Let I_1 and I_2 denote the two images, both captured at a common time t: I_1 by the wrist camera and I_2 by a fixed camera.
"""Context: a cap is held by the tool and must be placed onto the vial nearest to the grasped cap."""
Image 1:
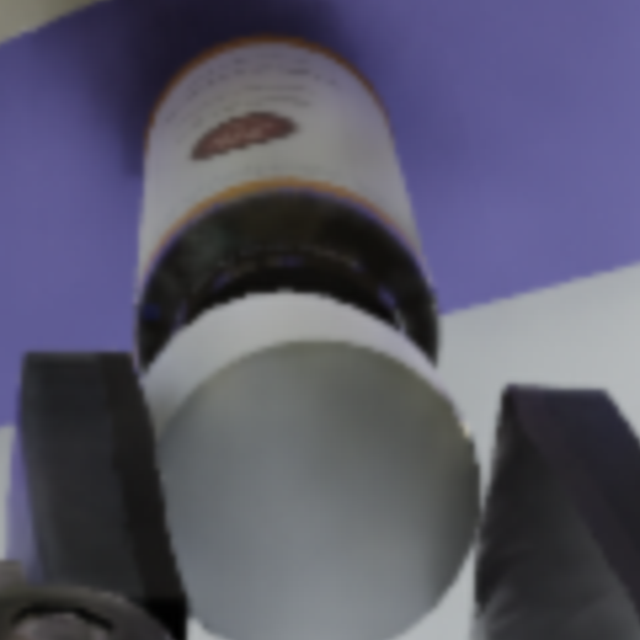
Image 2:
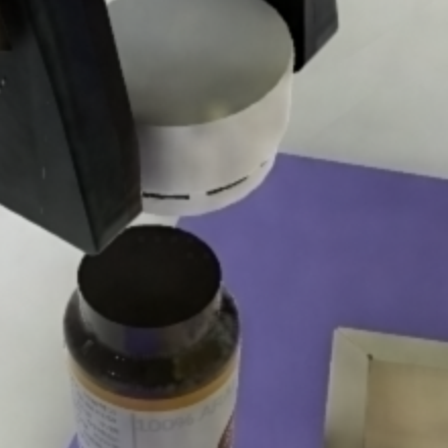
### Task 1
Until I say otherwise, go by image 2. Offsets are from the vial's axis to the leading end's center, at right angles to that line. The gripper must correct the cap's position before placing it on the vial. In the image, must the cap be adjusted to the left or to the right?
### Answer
To the left
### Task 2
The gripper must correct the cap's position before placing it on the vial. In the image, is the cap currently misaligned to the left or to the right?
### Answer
To the right
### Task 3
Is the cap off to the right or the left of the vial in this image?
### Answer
The right
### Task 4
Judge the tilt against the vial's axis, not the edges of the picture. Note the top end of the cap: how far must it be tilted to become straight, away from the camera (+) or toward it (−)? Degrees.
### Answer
8°
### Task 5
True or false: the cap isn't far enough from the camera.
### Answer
True
